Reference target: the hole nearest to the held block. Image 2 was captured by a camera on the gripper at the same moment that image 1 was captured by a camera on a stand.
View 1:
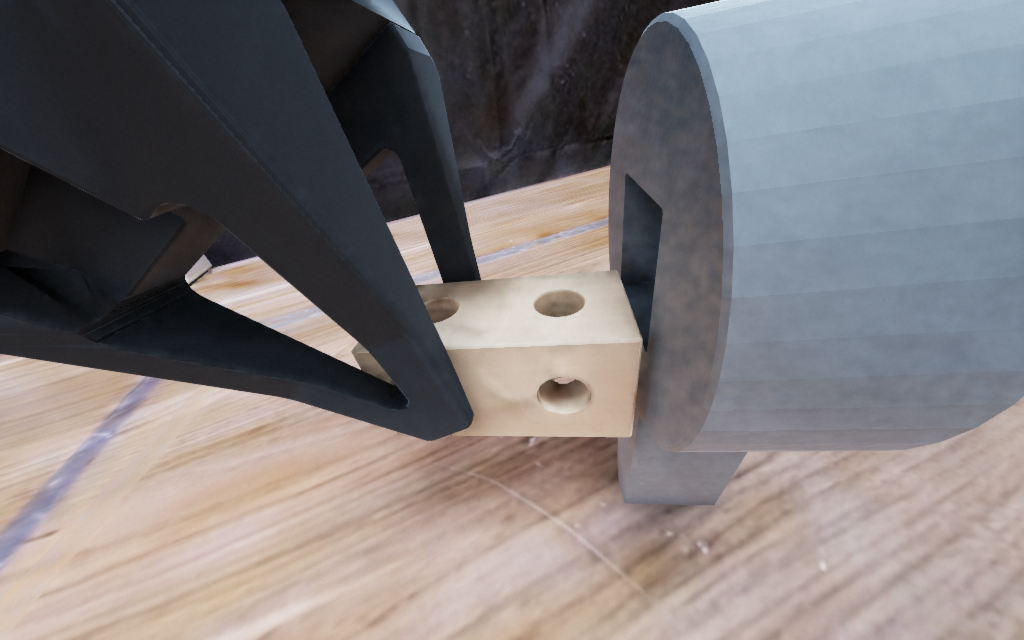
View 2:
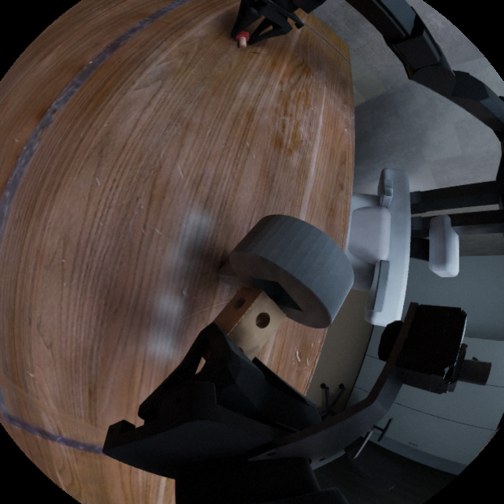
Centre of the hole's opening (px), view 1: [635, 258]
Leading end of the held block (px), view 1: [624, 349]
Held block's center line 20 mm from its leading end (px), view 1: [544, 352]
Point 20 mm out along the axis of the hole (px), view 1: [548, 267]
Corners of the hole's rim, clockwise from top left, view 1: [625, 171], [663, 209], [646, 354], [620, 285]
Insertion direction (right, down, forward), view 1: [0.98, -0.07, -0.16]
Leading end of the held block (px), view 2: [264, 299]
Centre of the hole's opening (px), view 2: [276, 294]
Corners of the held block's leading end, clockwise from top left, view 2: [242, 285], [263, 290], [287, 315], [264, 307]
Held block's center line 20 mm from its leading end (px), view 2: [248, 320]
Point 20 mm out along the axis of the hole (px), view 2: [258, 318]
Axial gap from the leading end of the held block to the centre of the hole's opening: 3 mm
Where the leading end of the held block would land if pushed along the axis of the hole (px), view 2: [266, 296]
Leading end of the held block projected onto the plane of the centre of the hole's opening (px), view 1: [637, 349]
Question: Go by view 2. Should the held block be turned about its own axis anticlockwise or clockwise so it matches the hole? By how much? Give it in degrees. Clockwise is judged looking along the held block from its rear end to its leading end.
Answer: Clockwise, 1°
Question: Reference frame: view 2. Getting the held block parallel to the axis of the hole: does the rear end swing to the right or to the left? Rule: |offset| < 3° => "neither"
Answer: neither
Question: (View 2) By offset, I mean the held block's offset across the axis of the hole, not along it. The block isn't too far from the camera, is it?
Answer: Yes, it is.
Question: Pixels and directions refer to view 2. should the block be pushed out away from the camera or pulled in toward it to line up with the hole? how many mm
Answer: pulled in toward the camera, 22 mm
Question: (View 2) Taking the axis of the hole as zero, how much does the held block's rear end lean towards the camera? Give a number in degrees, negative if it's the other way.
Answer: 1
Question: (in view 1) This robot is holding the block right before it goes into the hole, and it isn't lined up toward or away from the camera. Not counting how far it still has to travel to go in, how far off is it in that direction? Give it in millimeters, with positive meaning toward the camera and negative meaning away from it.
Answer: -5 mm
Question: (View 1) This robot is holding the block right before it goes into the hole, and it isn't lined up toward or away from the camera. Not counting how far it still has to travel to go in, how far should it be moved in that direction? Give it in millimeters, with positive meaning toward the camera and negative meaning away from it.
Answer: +5 mm
